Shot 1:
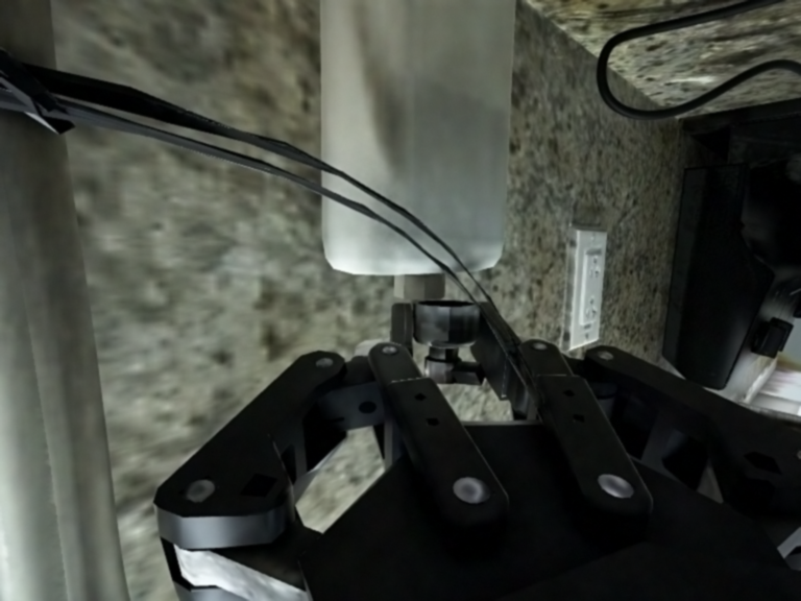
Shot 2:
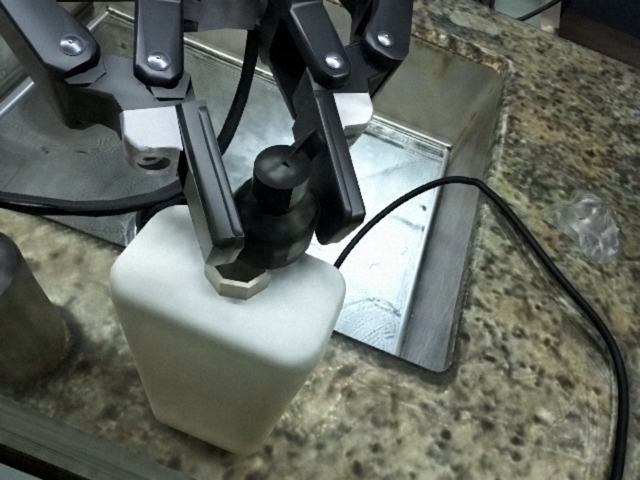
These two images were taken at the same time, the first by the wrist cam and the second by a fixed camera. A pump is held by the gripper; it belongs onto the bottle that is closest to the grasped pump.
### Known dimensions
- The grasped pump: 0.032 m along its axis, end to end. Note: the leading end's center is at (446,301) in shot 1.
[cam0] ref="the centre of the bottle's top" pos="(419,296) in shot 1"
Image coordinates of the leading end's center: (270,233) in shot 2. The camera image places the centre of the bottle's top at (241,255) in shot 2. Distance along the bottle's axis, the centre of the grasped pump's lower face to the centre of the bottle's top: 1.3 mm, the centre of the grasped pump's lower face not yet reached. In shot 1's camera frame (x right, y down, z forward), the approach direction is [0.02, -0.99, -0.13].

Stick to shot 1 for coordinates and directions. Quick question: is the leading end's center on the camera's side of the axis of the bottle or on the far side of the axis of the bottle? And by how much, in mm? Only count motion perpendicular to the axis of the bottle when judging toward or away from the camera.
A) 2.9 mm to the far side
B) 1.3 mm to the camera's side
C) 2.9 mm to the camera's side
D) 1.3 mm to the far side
C
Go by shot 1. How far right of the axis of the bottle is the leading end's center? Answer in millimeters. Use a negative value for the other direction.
+10.2
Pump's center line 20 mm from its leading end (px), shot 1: (443,353)
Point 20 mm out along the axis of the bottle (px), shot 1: (418,346)
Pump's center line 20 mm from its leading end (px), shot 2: (278,192)
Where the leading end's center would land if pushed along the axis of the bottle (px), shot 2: (269,235)
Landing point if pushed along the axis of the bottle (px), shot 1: (446,298)
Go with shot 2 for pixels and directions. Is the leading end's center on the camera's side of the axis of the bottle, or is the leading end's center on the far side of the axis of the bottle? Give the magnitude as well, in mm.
8.1 mm to the far side
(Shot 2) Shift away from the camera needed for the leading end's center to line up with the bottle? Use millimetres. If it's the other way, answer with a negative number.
-8.1
